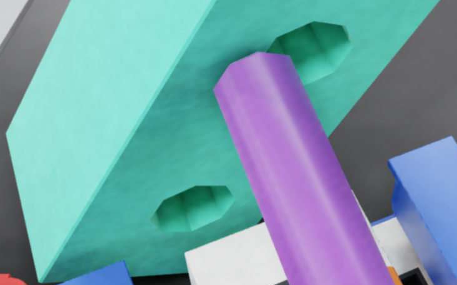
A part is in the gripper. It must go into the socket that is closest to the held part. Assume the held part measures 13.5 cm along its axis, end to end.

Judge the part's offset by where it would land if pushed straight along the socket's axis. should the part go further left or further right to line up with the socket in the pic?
further right
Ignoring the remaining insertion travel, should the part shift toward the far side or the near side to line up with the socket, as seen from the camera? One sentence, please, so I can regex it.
It should shift toward the far side.
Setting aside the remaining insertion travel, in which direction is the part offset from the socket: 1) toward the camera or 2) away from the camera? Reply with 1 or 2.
1
